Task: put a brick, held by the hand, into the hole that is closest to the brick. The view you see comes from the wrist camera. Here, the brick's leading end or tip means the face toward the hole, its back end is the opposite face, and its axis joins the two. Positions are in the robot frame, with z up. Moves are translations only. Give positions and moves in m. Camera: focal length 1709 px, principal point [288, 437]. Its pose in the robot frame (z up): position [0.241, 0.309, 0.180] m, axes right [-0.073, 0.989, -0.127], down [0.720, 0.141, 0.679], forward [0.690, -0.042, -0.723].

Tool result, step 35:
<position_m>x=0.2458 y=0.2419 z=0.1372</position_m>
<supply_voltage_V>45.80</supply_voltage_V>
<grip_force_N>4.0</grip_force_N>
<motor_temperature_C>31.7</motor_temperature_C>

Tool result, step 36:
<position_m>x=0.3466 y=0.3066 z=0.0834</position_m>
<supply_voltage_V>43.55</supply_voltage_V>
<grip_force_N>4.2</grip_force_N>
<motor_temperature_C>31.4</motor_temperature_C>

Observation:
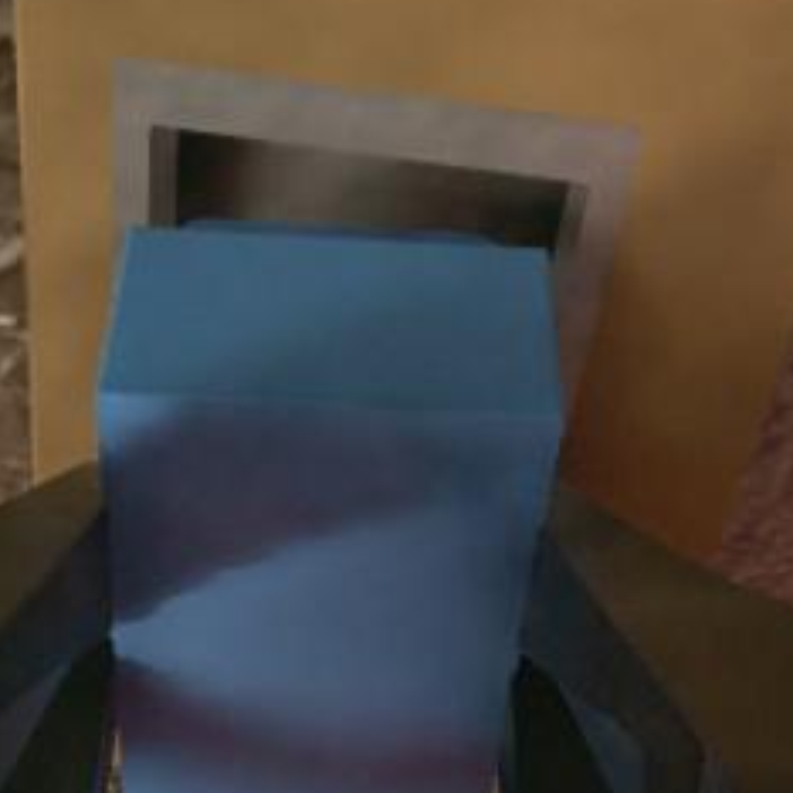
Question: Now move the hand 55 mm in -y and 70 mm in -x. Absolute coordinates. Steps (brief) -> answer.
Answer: Now at x=0.3466 y=0.3066 z=0.0834
Move by x=-0.0700 y=-0.0550 z=0.0000
x: 0.3466 - 0.0700 = 0.2766
y: 0.3066 - 0.0550 = 0.2516
z: 0.0834 + 0.0000 = 0.0834
So: x=0.2766 y=0.2516 z=0.0834
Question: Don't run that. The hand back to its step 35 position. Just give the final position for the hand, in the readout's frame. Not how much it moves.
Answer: x=0.2458 y=0.2419 z=0.1372
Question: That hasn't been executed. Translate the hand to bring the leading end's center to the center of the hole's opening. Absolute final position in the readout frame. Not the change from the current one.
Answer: x=0.3465 y=0.3068 z=0.0797
